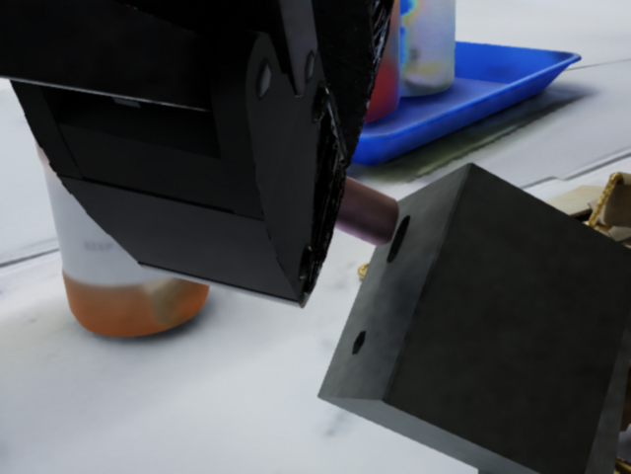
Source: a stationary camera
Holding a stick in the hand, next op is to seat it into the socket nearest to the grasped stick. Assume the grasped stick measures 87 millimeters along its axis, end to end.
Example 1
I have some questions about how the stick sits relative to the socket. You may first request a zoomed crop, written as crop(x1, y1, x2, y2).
crop(320, 190, 430, 300)
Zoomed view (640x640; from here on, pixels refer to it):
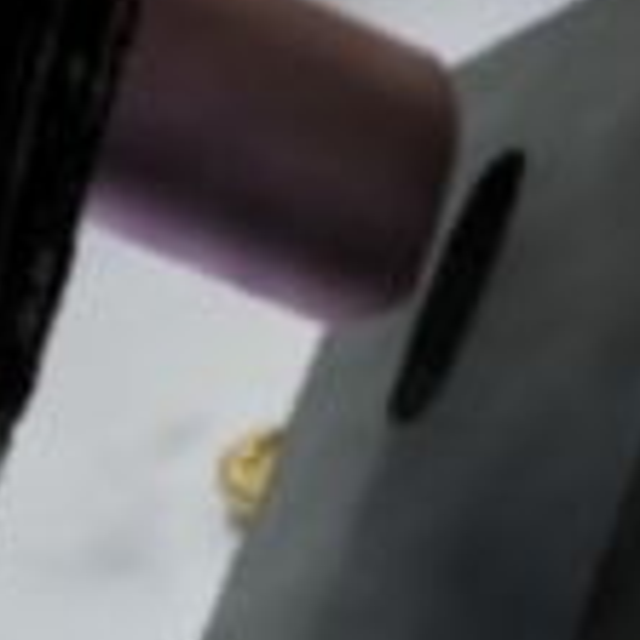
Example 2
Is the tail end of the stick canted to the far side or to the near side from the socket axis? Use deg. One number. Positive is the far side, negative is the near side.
-9
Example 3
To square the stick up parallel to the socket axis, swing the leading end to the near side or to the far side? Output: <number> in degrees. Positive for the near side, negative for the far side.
9
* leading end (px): (421, 206)
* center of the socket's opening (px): (456, 287)
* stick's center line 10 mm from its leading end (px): (209, 112)
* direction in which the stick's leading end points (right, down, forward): [0.86, 0.37, 0.35]
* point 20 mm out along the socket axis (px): (19, 68)
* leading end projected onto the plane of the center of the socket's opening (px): (486, 239)
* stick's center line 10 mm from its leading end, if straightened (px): (203, 96)
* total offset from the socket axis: 2.4 mm
